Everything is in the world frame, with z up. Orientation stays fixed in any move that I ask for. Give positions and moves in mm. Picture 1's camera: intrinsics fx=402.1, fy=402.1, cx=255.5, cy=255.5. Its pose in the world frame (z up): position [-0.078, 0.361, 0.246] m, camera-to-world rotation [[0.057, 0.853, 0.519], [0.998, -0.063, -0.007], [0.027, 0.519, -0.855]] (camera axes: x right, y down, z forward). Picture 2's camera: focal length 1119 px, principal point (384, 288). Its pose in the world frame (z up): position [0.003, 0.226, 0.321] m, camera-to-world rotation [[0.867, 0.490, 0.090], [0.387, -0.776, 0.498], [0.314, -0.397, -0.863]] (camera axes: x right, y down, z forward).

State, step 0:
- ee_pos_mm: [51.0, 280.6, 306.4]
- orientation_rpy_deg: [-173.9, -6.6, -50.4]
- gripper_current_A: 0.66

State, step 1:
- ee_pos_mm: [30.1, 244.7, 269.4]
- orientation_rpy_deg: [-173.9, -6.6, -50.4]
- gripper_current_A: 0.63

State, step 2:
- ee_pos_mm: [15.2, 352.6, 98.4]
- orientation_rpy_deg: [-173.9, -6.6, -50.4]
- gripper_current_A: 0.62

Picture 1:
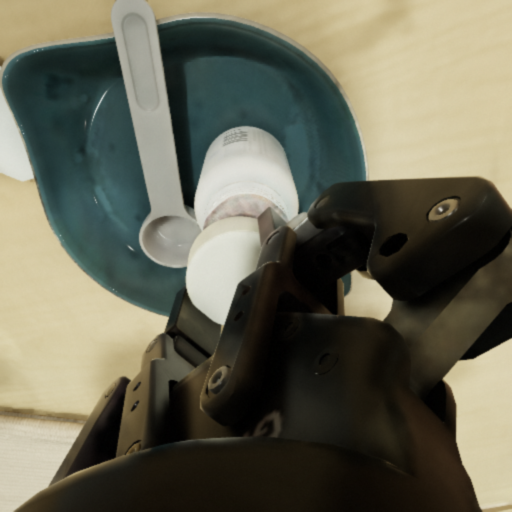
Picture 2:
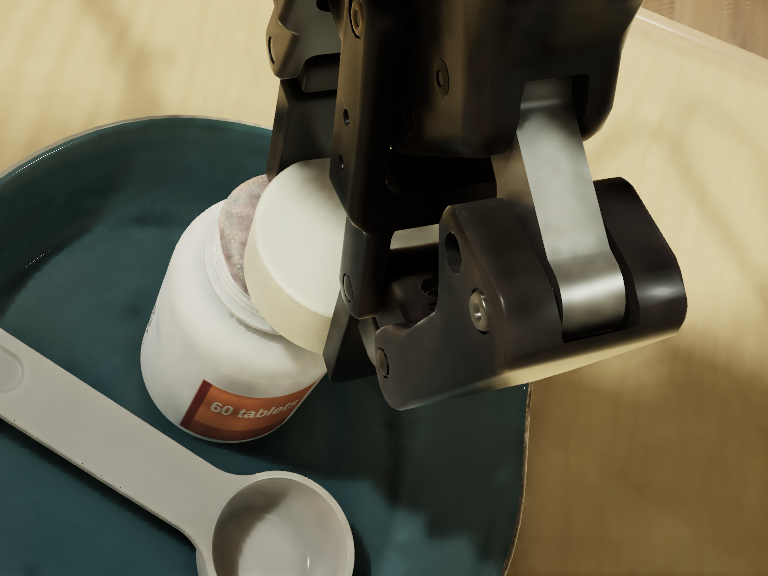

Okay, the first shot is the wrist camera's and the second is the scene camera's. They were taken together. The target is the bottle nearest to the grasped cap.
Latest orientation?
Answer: [-173.9, -6.6, -50.4]
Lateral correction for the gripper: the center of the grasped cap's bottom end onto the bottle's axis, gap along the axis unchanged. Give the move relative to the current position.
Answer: [-12.0, 4.2, 0.0]
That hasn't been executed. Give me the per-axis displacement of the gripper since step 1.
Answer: [-14.9, 107.9, -171.0]
